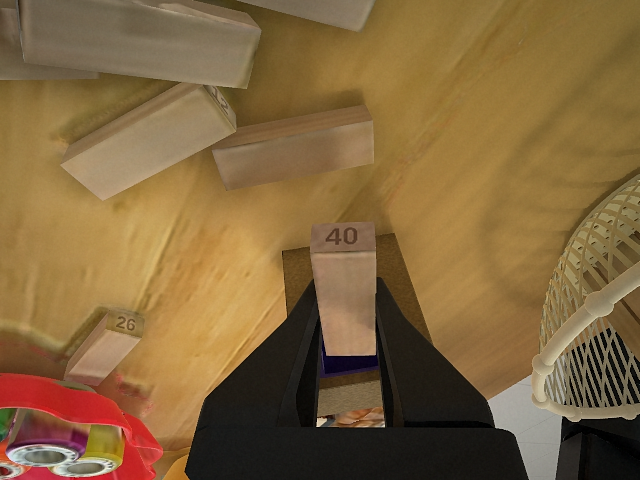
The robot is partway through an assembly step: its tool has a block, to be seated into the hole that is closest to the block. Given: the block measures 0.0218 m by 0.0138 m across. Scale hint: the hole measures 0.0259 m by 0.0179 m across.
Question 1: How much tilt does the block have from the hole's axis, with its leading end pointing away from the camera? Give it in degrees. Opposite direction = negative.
-1

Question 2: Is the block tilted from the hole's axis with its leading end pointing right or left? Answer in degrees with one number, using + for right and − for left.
-1

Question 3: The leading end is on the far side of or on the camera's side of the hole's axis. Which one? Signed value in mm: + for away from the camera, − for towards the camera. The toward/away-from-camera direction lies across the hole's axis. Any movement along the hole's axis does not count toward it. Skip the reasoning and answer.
2

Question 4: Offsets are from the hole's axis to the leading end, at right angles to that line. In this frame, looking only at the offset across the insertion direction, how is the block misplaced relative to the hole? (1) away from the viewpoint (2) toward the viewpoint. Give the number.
1

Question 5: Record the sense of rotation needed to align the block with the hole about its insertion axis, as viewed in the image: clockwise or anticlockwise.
anticlockwise

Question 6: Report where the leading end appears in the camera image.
(350, 342)

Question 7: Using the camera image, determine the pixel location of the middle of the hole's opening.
(350, 351)

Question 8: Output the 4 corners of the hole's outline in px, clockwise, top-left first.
(319, 338), (374, 329), (383, 365), (324, 374)

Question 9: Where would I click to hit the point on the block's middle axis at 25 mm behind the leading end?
(348, 309)

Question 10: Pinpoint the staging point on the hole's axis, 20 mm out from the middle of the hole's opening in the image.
(347, 327)

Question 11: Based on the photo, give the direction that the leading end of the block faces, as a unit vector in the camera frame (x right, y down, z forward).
[0.09, 0.70, 0.71]

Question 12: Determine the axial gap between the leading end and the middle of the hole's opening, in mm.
5

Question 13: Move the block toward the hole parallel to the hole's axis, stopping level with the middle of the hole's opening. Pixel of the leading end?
(351, 347)
